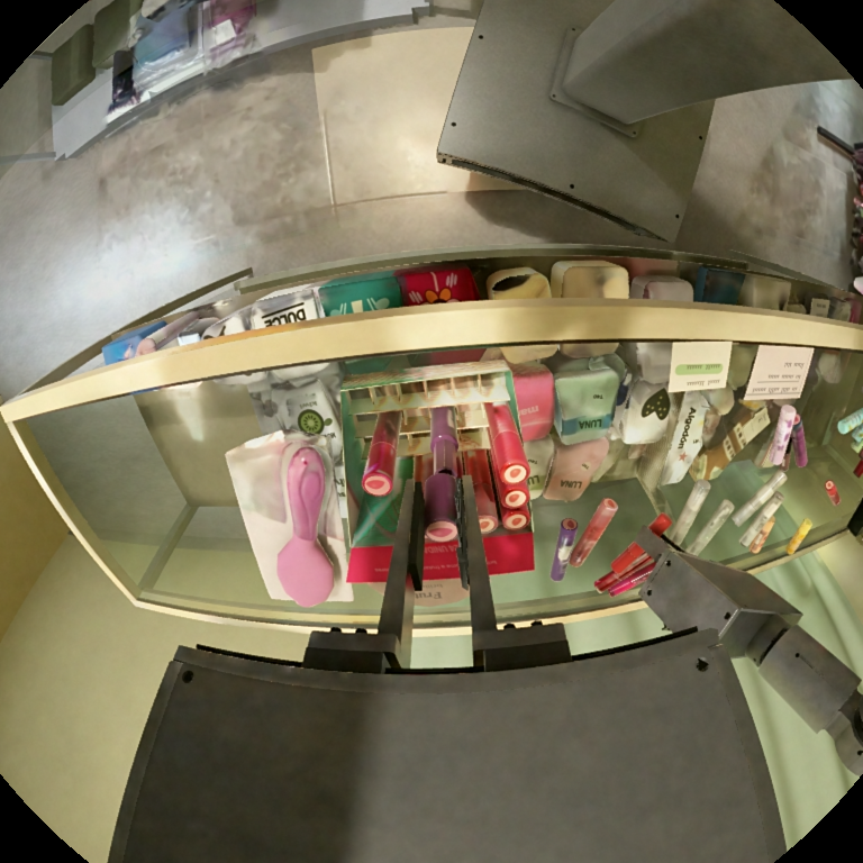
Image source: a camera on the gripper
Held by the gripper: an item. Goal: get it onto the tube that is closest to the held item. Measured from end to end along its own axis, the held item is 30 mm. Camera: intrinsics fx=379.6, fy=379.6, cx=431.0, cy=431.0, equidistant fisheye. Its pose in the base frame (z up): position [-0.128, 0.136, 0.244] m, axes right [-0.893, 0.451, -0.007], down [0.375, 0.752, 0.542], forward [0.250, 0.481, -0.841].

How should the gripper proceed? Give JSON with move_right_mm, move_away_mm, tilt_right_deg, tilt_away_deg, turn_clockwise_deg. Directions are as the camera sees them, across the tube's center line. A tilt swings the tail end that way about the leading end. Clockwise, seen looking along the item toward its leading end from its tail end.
{"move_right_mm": 2.2, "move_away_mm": 5.7, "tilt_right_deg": 1, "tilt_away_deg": -2, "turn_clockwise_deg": 0}
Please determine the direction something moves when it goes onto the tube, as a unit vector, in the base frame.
[0.00, 0.00, -1.00]
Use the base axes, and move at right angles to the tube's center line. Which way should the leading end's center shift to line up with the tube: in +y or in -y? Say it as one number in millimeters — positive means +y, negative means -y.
6.1
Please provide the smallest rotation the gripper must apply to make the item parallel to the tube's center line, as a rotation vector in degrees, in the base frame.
[2, -1, 0]
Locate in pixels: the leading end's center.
(441, 485)
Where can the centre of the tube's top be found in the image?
(445, 475)
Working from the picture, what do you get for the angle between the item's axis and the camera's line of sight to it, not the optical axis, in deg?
43
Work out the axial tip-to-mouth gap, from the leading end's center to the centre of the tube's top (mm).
14.2
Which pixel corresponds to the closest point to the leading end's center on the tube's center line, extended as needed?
(446, 493)
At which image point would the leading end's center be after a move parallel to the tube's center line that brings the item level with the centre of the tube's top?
(441, 467)
